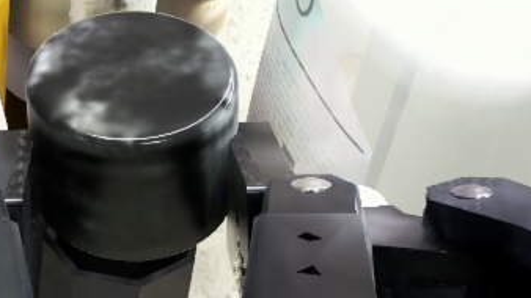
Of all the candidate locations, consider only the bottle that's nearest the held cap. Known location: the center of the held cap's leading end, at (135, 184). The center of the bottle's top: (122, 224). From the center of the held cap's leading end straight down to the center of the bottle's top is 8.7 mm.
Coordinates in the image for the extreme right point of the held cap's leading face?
(237, 187)

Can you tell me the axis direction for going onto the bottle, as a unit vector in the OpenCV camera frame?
[-0.13, 0.82, 0.55]

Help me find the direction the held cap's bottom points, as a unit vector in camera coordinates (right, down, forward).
[-0.01, 0.80, 0.60]

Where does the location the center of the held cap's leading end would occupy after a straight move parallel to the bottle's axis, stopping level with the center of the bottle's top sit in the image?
(130, 221)

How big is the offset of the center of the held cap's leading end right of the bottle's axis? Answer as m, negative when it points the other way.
0.0014

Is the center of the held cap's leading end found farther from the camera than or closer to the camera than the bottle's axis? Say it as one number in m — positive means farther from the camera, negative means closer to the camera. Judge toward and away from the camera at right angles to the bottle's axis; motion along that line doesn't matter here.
0.0008

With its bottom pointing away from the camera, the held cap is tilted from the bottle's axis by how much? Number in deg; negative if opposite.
3

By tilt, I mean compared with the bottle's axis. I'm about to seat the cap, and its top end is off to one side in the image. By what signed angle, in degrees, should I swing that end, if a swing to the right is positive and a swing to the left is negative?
7°
